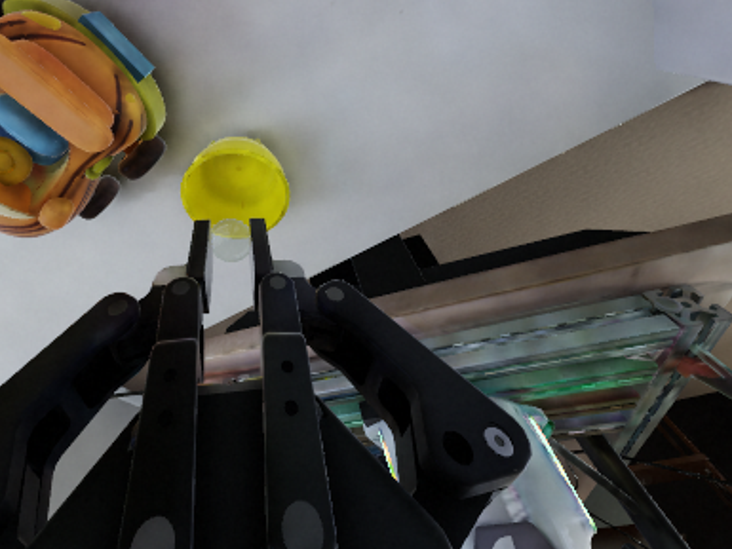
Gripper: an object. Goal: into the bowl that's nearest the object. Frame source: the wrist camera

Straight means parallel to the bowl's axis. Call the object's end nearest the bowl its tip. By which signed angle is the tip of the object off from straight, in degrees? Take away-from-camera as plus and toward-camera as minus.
+25.2°
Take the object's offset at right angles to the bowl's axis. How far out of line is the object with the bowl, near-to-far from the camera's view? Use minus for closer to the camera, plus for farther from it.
+7.5 mm
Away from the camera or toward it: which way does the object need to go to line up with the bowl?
toward
